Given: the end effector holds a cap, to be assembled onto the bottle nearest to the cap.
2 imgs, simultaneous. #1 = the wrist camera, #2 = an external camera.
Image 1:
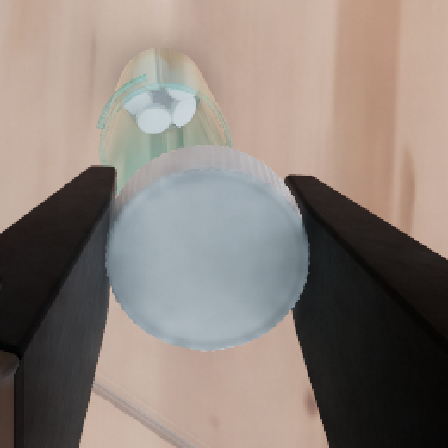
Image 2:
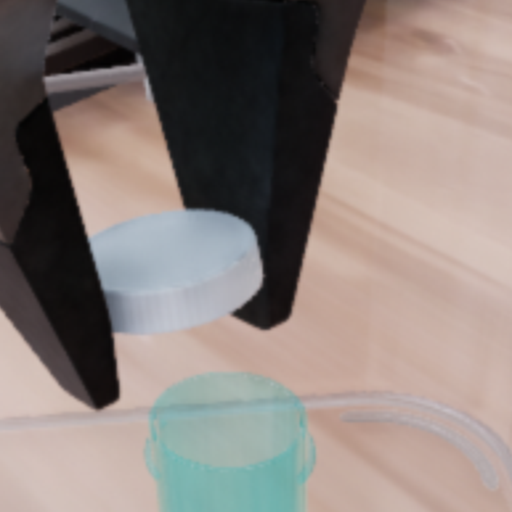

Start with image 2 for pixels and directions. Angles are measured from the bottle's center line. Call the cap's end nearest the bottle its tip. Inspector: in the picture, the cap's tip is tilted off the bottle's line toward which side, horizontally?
Right

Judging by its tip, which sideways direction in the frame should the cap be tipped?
Left

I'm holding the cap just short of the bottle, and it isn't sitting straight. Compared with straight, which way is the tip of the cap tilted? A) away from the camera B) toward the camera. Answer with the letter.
B

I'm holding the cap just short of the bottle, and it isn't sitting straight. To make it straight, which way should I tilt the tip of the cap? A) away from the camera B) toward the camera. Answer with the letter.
A

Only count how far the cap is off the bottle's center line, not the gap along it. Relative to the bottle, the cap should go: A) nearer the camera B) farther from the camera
A

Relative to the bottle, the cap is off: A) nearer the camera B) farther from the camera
B

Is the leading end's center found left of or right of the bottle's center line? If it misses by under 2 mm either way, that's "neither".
Left

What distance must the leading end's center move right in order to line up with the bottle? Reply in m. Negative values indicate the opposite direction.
0.0071
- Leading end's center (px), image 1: (204, 233)
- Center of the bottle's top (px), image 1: (165, 149)
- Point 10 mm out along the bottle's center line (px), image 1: (167, 166)
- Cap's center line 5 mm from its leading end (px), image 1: (206, 255)
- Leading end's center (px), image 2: (166, 289)
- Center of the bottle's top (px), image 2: (226, 418)
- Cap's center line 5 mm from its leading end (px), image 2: (160, 258)
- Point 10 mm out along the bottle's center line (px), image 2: (223, 366)
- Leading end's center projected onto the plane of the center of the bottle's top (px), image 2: (177, 414)
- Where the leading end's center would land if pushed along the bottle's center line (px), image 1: (193, 181)

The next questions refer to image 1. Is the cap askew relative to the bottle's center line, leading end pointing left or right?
Right
